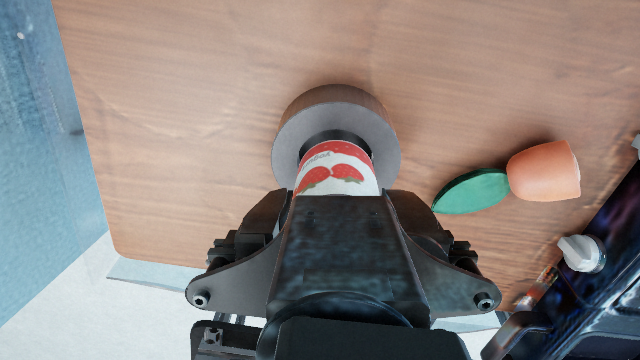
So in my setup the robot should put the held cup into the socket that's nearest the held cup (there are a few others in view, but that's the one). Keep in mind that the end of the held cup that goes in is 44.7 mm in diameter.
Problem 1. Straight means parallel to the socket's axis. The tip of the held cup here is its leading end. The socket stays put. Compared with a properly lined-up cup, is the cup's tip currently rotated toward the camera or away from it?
The tip is rotated 4.8° away from the camera.
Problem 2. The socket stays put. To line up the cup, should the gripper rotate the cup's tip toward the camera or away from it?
Rotate the tip 4.8° toward the camera.
